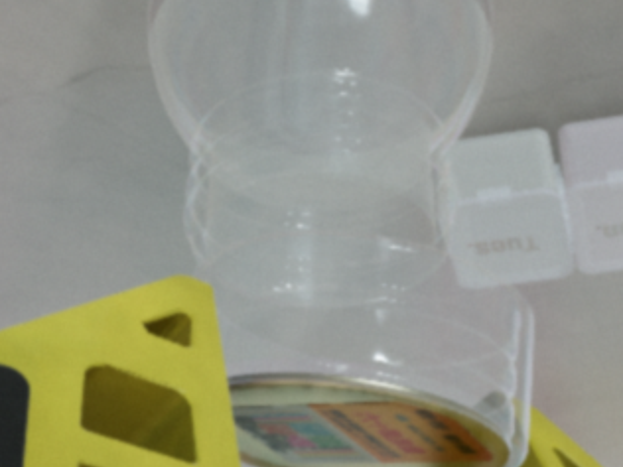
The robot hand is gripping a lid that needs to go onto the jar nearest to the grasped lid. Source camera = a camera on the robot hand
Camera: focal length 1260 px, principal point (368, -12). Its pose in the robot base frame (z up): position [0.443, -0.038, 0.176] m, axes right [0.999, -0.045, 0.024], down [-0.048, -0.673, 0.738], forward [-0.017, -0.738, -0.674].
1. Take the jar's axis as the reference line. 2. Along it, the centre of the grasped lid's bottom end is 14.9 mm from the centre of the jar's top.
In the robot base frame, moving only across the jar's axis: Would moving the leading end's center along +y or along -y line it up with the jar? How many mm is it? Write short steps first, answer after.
Move right ≈ -4.8 mm, along [1.00, -0.06, 0.00]
Move farther from the camera ≈ 11.5 mm, along [-0.06, -1.00, 0.00]
y: -4.8 × -0.06 + 11.5 × -1.0 = -11.2 mm
So: -y, 11.2 mm
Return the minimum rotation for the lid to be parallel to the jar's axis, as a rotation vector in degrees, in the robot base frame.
[-5, 8, 0]
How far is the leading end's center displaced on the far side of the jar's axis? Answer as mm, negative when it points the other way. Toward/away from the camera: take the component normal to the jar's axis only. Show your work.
Leading end at (361, 307), jar at (320, 245)
Gap along the axis ≈ 14.9 mm
Pushed straight on, it lands at (359, 195)
Its miss has a component of 49.5 px closer to the camera
Scale that way ≈ 4.32 px/mm
Offset = 49.5 / 4.32 = 11.5 mm
So: -11.5
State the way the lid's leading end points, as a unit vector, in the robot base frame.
[0.14, 0.09, -0.99]
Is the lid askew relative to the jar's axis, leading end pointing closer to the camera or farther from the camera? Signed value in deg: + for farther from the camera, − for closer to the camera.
-6
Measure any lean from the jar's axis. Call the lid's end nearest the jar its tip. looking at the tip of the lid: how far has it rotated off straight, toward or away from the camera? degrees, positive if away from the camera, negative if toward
-6°
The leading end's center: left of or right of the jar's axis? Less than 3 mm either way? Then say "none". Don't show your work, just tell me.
Right
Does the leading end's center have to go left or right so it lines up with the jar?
Left
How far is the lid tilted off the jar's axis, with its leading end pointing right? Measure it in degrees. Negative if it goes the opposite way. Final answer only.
8
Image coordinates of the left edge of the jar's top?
(189, 247)
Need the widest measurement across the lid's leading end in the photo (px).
345 px
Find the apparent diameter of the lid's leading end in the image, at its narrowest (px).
134 px
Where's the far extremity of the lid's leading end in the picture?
(362, 367)
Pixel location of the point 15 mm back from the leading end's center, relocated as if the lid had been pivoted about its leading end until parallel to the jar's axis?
(364, 436)
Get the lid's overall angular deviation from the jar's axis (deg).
10°
